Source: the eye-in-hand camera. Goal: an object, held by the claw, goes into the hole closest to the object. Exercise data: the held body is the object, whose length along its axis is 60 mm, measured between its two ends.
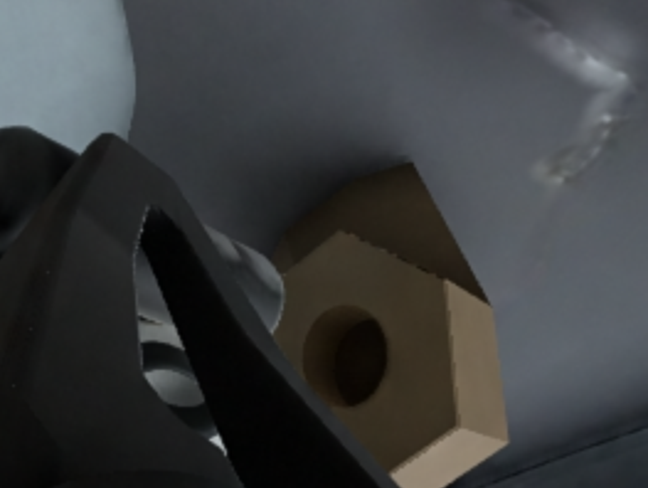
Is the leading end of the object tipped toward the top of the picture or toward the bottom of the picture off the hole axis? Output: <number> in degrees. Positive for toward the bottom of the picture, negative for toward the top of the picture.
+1
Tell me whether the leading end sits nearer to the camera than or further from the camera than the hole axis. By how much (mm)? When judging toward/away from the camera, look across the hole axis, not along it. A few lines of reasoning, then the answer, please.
Leading end at [254, 306], hole at [343, 354]
Gap along the axis ≈ 30.3 mm
Pushed straight in, it lands at [338, 340]
Its miss has a component of 8.4 px further from the camera
Scale that way ≈ 4.62 px/mm
Offset = 8.4 / 4.62 = 1.8 mm
Answer: further, 1.8 mm
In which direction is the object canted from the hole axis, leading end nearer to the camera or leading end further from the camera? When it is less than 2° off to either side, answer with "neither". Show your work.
If it were straight, the object would be seen about 36° from end-on
It's seen about 39° from end-on
Its rear end leans 39 - 36 = 3° further from the camera, so its leading end points nearer to the camera
Answer: nearer
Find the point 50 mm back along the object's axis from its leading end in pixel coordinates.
[36, 210]
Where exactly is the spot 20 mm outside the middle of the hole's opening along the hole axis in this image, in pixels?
[289, 334]
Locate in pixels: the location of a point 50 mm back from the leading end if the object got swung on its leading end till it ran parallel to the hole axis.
[44, 222]
